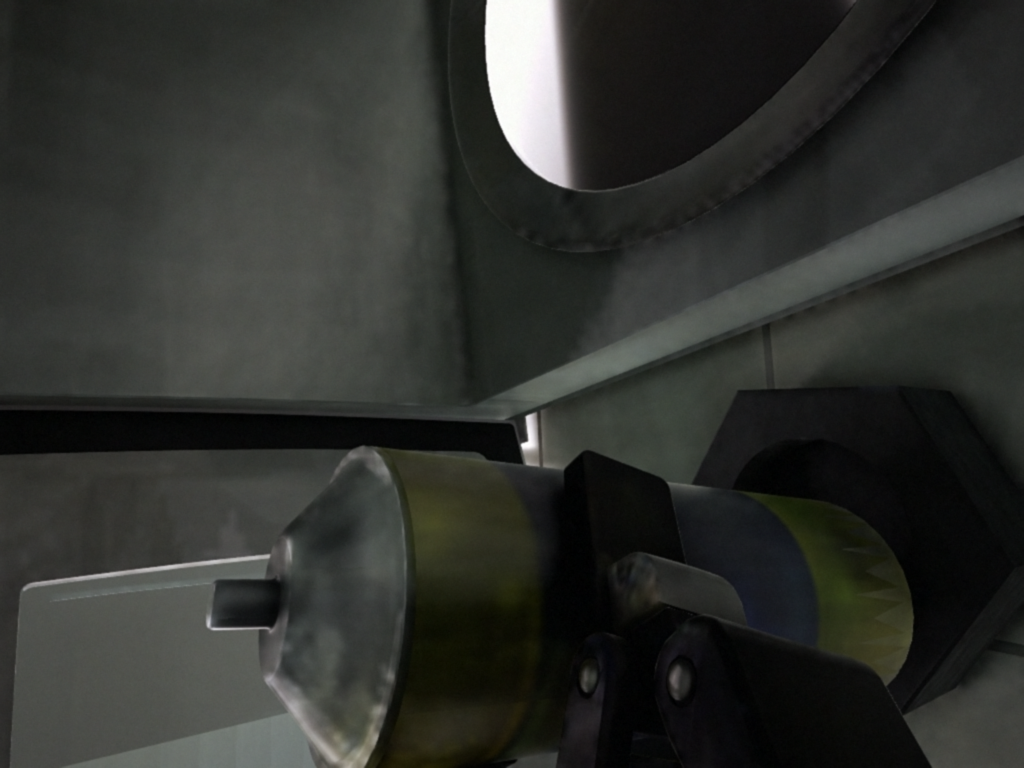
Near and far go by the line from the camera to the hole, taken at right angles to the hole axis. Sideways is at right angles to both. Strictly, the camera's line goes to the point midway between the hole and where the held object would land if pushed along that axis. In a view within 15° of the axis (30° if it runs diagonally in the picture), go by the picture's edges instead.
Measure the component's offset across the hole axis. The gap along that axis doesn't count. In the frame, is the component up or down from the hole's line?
It's down from the line in the frame.
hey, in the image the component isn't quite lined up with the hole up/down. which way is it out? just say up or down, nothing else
down
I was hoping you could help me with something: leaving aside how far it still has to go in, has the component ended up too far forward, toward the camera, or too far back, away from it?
forward
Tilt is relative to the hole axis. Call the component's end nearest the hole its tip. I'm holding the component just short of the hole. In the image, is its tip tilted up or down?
Down
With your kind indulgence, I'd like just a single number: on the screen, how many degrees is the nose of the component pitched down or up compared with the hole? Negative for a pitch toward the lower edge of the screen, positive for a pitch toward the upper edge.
-7°
